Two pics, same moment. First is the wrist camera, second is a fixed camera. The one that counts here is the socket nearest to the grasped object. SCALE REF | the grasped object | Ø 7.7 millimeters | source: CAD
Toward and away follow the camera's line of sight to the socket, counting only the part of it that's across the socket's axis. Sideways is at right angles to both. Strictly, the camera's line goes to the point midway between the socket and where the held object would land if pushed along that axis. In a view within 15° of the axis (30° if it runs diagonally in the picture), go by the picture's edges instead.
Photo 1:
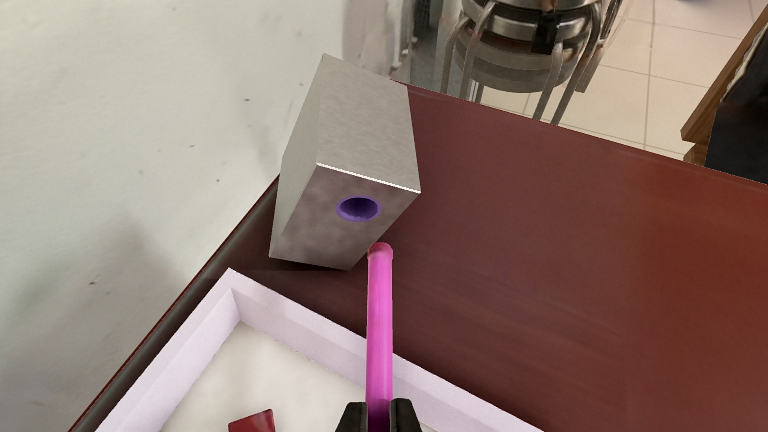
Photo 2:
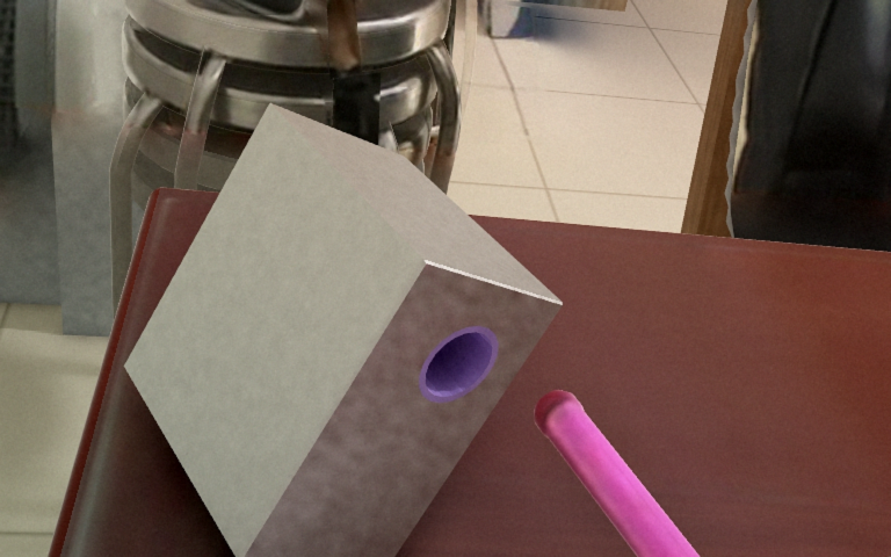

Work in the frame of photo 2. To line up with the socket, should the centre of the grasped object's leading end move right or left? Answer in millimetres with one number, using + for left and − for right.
7
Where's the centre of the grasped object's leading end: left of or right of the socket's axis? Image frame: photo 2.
right
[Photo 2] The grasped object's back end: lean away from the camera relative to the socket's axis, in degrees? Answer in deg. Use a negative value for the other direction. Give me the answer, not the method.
2
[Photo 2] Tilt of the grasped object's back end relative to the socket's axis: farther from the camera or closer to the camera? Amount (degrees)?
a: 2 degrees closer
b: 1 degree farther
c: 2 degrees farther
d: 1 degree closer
c
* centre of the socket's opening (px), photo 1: x=358, y=209
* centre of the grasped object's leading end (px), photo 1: x=380, y=246
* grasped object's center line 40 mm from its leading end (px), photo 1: x=379, y=384
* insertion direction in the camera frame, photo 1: [-0.05, -0.82, 0.56]
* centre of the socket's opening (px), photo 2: x=459, y=365
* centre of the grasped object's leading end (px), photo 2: x=549, y=403
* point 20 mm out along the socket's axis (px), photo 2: x=527, y=439
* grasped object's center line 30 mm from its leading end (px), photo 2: x=658, y=543
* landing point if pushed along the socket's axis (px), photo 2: x=493, y=345
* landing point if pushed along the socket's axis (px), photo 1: x=378, y=204
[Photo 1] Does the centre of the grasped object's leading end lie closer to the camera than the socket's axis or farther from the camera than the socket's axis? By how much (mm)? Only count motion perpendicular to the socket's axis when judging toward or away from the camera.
closer, 2 mm
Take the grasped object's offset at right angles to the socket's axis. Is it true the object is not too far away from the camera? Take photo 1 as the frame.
Yes
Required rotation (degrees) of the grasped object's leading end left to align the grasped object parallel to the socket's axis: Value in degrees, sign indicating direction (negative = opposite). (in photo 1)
3
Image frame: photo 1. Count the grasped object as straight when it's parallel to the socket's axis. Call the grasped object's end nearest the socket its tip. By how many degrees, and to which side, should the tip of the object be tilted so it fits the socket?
3° to the left
